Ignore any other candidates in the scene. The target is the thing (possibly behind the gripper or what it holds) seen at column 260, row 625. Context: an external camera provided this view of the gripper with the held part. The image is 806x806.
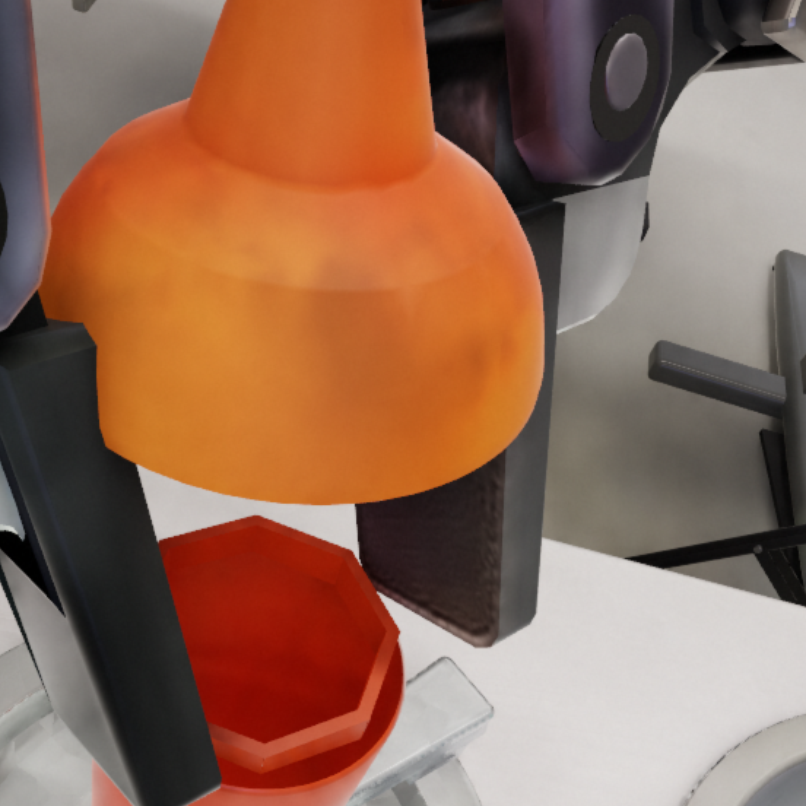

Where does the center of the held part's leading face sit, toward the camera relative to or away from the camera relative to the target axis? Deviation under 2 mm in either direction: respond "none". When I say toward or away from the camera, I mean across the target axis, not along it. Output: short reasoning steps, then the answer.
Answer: Leading end at [290, 339], target at [260, 625]
Gap along the axis ≈ 32.1 mm
Pushed straight on, it lands at [247, 602]
Its miss has a component of 20.6 px away from the camera
Scale that way ≈ 7.91 px/mm
Offset = 20.6 / 7.91 = 2.6 mm
Answer: Away
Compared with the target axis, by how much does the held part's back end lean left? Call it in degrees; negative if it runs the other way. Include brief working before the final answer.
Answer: Leading end at [290, 339]
10 mm back along its center line: [301, 187]
If it were straight, that would be at [313, 196]
The difference has a component of 13.8 px left
At about 16.65 px/mm, that's 13.8 / 16.65 = 0.8 mm
Its back end leans asin(0.8 / 10) = 5° that way, so its leading end points right
Answer: 5
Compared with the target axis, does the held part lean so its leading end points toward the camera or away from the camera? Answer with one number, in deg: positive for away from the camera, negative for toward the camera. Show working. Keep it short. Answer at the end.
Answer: If it were straight, the held part would be seen about 53° from end-on
It's seen about 58° from end-on
Its back end leans 58 - 53 = 5° away from the camera, so its leading end points toward the camera
Answer: -5
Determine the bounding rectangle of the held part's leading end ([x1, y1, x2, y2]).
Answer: [32, 214, 538, 514]
